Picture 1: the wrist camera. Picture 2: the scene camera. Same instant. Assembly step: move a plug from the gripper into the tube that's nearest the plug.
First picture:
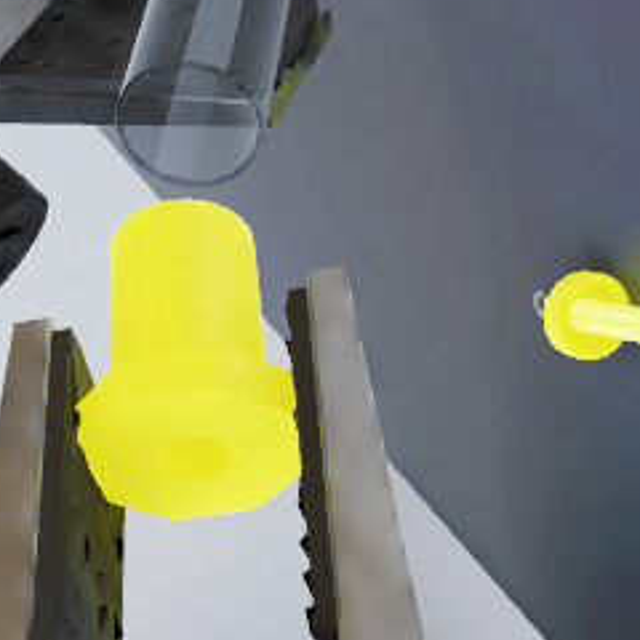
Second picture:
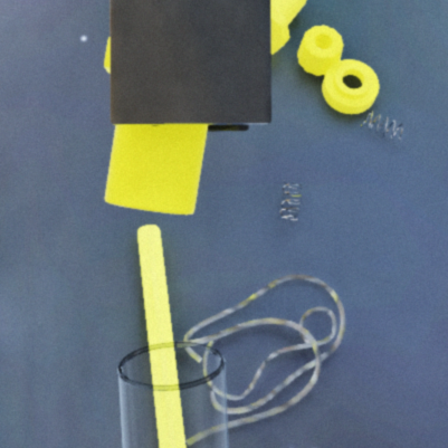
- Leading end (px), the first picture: (182, 246)
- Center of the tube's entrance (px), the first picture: (189, 127)
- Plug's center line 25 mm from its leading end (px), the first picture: (193, 430)
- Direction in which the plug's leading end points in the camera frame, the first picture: [-0.06, -0.82, 0.57]
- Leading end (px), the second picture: (149, 207)
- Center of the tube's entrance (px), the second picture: (171, 362)
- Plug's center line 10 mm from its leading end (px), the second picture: (157, 151)
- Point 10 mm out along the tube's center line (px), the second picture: (168, 307)
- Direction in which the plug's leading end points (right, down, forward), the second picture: [-0.15, 0.99, -0.09]
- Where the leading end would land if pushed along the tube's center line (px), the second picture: (156, 355)
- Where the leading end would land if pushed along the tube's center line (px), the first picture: (214, 107)
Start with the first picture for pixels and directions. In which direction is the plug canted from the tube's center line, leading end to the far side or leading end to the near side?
Near side
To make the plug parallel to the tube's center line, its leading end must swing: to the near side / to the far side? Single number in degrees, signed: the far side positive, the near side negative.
7.5
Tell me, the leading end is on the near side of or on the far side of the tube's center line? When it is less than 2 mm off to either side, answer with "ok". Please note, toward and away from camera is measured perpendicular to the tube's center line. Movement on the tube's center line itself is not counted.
Near side
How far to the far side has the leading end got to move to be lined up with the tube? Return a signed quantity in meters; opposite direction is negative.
0.0038
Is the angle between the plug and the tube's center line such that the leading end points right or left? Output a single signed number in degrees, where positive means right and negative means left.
-12.6
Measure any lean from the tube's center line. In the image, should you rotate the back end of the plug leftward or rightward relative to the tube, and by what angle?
Leftward, 12.6°
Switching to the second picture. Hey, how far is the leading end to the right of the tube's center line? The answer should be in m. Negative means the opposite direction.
-0.0025
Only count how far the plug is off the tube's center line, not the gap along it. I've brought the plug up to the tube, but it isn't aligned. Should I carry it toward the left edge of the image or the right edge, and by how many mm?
The right edge, 2.5 mm
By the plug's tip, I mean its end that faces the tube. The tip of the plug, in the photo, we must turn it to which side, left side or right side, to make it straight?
right
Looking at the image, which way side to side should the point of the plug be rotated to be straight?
Right
